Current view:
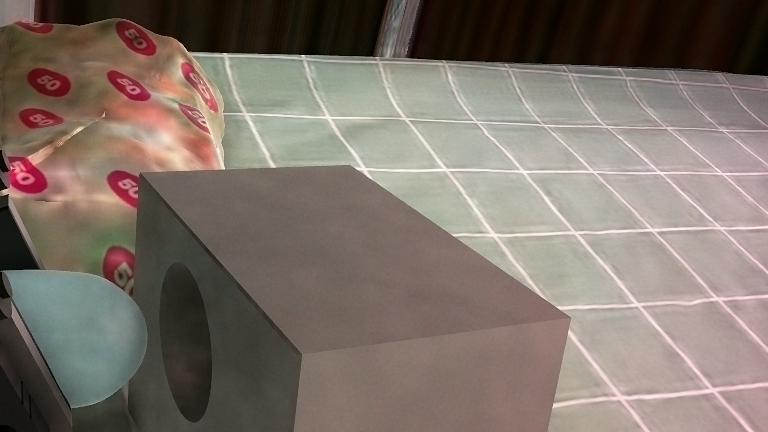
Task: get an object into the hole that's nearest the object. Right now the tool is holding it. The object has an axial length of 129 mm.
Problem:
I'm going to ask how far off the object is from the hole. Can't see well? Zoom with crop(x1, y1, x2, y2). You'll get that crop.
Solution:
crop(0, 82, 350, 432)
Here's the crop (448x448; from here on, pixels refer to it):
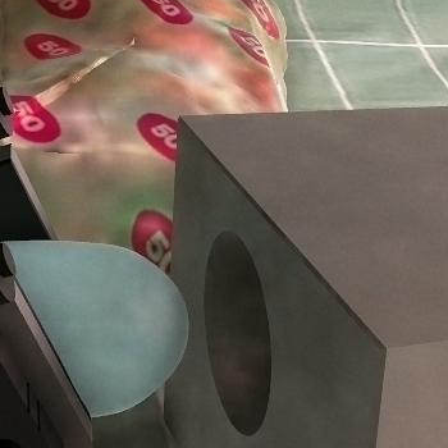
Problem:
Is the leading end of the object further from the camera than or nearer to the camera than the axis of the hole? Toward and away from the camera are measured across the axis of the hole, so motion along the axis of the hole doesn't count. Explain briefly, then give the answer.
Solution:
Leading end at (187, 326), hole at (235, 332)
Gap along the axis ≈ 6.3 mm
Pushed straight in, it lands at (222, 322)
Its miss has a component of 12.1 px further from the camera
Scale that way ≈ 1.7 px/mm
Offset = 12.1 / 1.7 = 7.1 mm
Answer: Further
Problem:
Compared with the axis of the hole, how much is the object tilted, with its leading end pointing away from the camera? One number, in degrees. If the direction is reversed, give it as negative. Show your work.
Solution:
Leading end at (187, 326)
20 mm back along its center line: (70, 329)
If it were straight, that would be at (73, 339)
The difference has a component of 2.7 px further from the camera
At about 1.16 px/mm, that's 2.7 / 1.16 = 2.3 mm
Its back end leans asin(2.3 / 20) = 7° that way, so its leading end points nearer to the camera
Answer: -7
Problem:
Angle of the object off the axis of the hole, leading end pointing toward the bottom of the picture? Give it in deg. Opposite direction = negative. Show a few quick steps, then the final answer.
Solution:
Leading end at (187, 326)
20 mm back along its center line: (70, 329)
If it were straight, that would be at (73, 339)
The difference has a component of 10.5 px toward the top of the picture
At about 5.82 px/mm, that's 10.5 / 5.82 = 1.8 mm
Its back end leans asin(1.8 / 20) = 5° that way, so its leading end points toward the bottom of the picture
Answer: 5
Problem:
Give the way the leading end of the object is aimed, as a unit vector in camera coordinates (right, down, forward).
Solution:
[0.93, 0.02, 0.38]
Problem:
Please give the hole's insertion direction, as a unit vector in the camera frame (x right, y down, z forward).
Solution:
[0.87, -0.06, 0.49]
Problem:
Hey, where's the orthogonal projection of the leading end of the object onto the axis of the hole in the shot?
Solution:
(200, 337)
